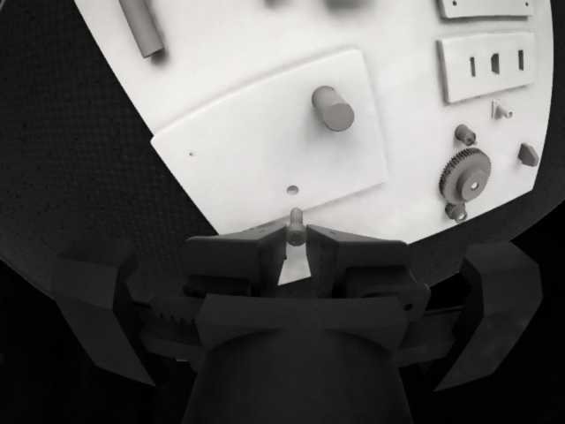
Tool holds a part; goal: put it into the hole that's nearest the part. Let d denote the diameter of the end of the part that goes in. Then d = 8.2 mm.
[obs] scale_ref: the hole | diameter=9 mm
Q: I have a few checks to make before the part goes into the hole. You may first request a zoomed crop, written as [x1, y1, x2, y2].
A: [240, 160, 340, 260]
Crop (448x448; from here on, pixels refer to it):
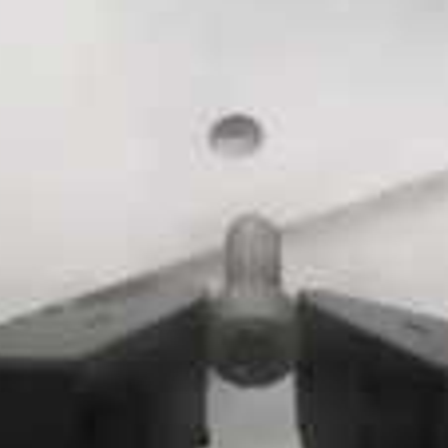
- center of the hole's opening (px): (236, 137)
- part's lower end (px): (253, 236)
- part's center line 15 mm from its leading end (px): (252, 294)
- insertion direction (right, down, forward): [-0.06, -0.65, 0.76]
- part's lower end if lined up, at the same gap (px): (250, 227)
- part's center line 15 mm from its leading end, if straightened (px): (264, 304)
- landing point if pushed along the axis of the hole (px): (238, 146)

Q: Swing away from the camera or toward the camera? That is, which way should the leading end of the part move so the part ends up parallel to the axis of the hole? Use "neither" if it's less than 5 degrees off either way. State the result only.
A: toward

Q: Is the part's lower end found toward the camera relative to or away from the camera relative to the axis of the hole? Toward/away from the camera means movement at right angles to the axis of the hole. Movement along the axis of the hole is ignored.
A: away

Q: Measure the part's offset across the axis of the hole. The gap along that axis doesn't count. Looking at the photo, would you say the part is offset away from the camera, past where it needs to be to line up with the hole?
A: Yes

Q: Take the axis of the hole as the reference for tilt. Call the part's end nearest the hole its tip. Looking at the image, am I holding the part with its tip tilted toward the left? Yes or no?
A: No

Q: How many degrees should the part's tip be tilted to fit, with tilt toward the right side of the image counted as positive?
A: -5°
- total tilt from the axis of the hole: 10 degrees
